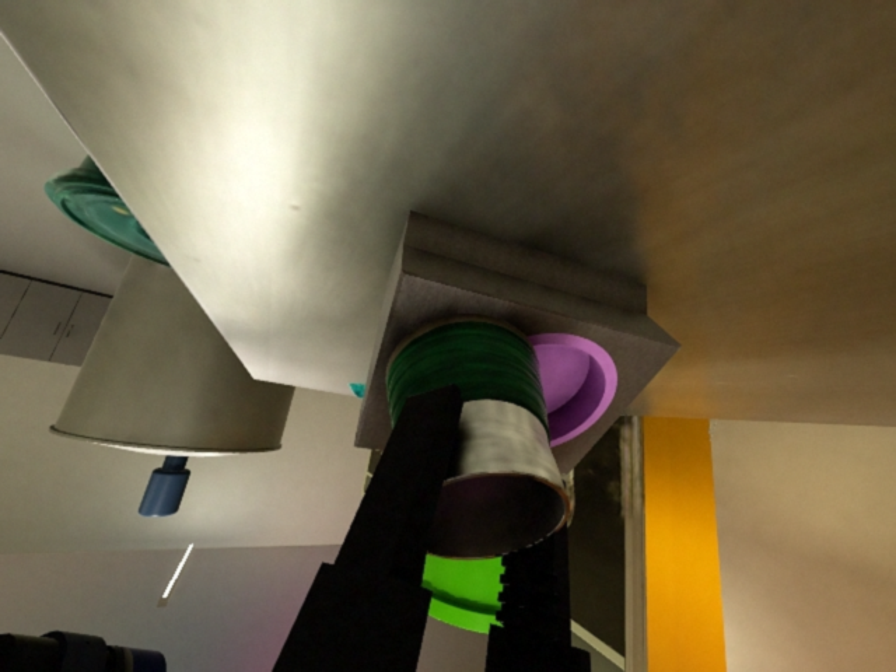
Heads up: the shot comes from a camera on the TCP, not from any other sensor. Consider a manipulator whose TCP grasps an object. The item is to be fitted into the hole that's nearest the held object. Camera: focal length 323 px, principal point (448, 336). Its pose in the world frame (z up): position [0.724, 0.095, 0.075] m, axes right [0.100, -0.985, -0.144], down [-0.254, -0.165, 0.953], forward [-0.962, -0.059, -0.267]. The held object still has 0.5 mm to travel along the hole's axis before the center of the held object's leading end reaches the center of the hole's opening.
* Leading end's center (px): (462, 377)
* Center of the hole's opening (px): (534, 401)
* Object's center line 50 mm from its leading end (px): (482, 508)
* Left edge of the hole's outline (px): (465, 420)
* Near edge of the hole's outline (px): (522, 348)
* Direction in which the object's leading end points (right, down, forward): [-0.07, -0.57, 0.82]
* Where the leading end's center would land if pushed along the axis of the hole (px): (462, 376)
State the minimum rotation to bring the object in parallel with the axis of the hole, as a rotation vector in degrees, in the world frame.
[1, 0, -1]
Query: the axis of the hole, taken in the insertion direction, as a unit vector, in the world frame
[-0.65, 0.13, -0.75]
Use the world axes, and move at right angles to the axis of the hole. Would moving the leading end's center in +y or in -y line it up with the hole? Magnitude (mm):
-y, 33.0 mm
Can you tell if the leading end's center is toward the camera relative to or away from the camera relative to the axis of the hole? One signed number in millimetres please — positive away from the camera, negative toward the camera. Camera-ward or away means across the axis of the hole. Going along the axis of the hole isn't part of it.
-25.0
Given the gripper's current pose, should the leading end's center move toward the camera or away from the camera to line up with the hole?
Away
